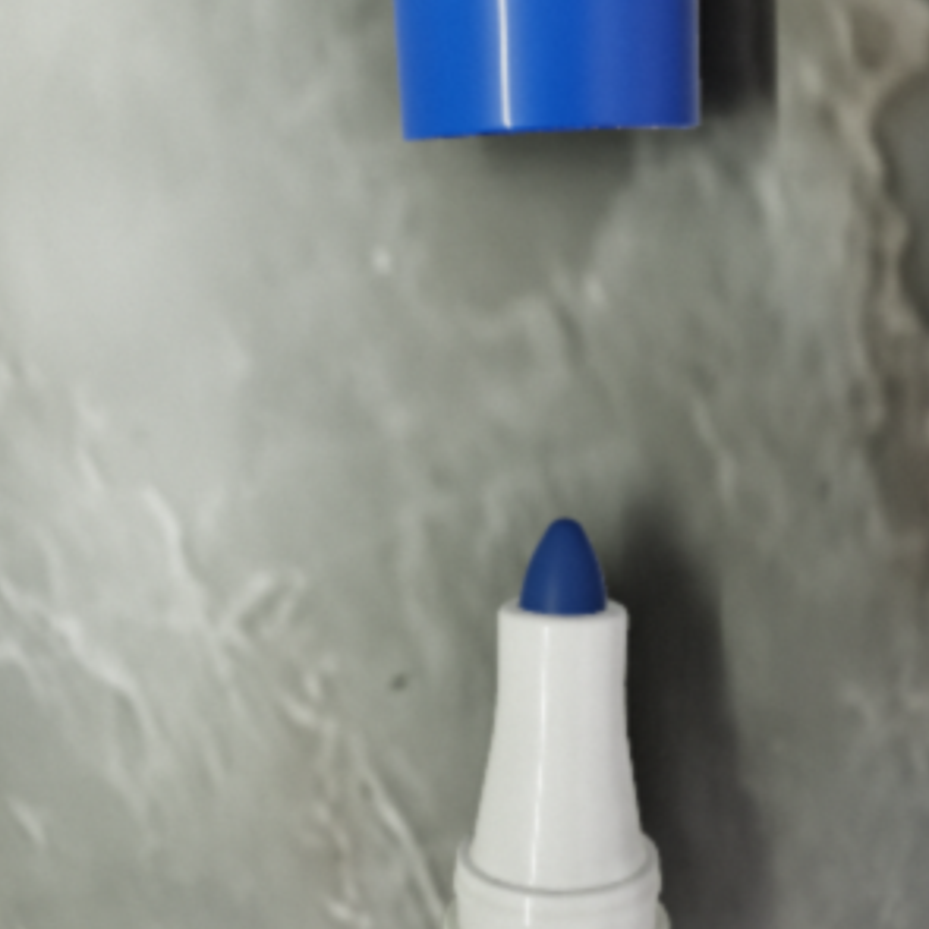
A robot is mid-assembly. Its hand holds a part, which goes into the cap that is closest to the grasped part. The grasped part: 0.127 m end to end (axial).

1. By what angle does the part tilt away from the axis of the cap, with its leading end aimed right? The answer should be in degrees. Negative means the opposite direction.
4
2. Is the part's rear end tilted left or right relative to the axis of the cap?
left
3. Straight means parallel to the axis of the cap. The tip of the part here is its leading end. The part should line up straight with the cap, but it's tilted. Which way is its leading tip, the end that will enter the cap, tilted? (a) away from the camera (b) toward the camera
a
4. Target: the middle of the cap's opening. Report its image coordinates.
(551, 130)
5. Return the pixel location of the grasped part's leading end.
(565, 517)
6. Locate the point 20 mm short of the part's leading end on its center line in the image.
(557, 860)
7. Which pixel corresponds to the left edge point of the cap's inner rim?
(421, 140)
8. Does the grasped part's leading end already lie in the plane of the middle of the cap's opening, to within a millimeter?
no
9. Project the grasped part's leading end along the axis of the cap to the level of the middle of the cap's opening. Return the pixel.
(546, 129)
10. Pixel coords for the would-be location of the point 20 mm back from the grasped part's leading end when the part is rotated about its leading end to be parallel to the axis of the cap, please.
(581, 822)
